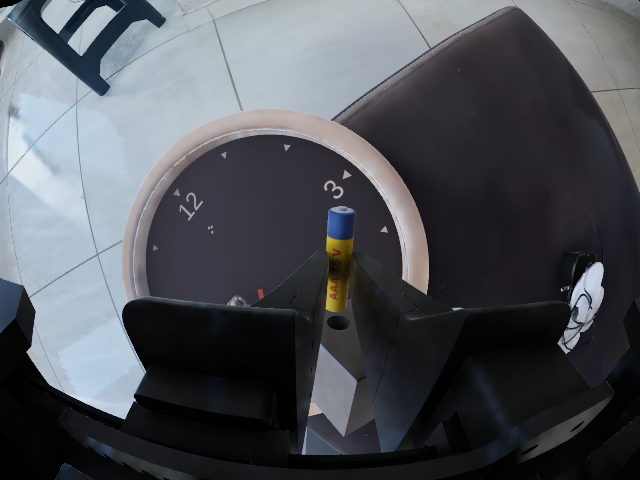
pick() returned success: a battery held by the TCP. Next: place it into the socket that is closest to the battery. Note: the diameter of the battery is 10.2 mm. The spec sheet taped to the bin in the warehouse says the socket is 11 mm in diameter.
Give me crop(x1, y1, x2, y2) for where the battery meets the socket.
crop(270, 210, 410, 350)
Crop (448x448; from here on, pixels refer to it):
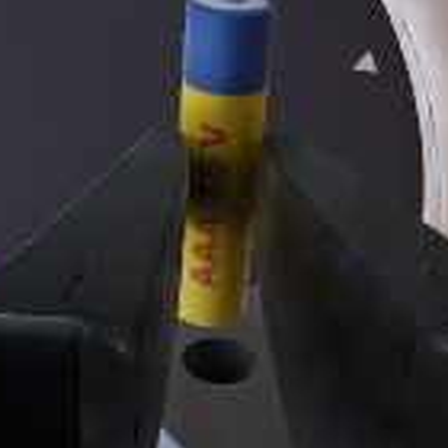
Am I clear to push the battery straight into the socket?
Not yet. Move the battery 2 mm right and 3 mm away from the camera. Then guide it straight in.
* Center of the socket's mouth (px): [219, 360]
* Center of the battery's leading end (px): [207, 307]
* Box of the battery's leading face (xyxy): [169, 286, 244, 329]
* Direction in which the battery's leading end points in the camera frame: [-0.04, 0.93, 0.37]
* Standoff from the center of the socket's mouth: 11 mm
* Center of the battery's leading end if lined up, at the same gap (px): [226, 297]
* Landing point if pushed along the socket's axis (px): [200, 371]
